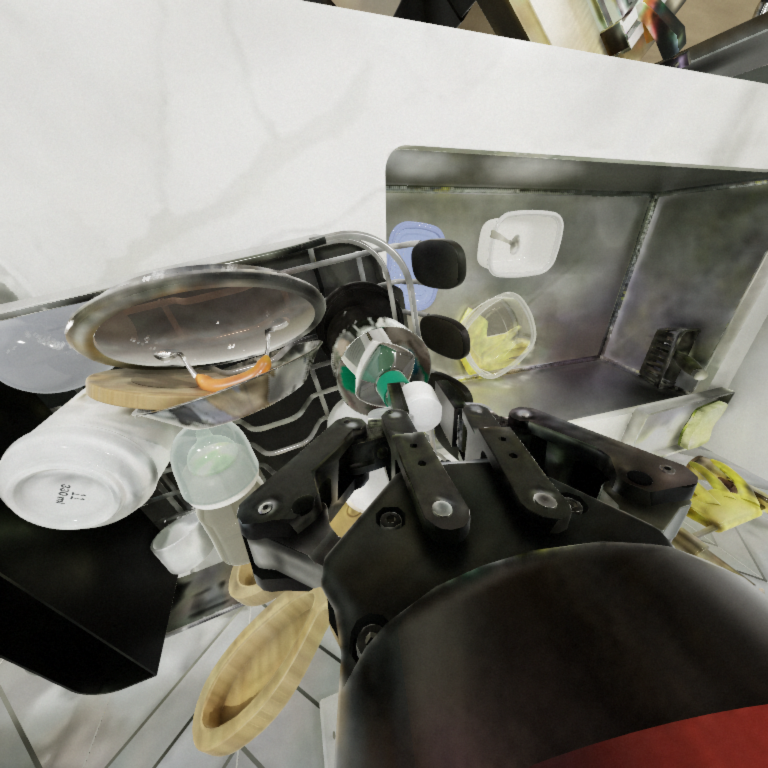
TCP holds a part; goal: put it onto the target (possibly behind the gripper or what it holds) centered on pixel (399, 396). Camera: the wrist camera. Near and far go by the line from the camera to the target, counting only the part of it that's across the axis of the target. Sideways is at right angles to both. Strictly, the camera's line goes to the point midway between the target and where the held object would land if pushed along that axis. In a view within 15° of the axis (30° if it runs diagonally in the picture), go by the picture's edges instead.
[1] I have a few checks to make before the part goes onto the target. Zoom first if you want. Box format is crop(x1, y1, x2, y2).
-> crop(370, 360, 470, 460)
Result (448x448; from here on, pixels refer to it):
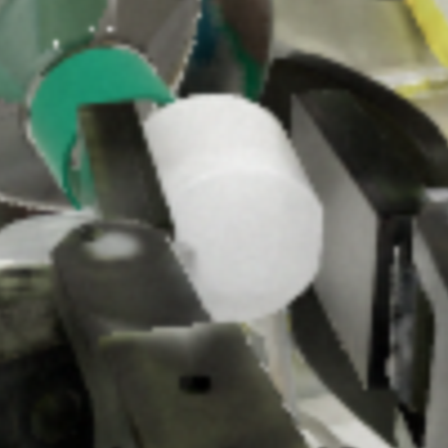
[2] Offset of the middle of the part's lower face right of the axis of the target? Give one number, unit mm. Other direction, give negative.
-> 6.8
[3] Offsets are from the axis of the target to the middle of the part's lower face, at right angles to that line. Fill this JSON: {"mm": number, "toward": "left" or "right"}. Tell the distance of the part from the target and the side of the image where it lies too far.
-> {"mm": 6.8, "toward": "right"}
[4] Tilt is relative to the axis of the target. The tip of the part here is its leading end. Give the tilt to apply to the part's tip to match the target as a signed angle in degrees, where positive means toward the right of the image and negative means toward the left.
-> -10°
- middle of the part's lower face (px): x=204, y=172
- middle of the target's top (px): x=133, y=162
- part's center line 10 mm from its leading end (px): x=220, y=213
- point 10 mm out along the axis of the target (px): x=159, y=199
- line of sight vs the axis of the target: 35°
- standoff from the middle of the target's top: 6.5 mm
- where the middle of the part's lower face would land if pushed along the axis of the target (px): x=186, y=149
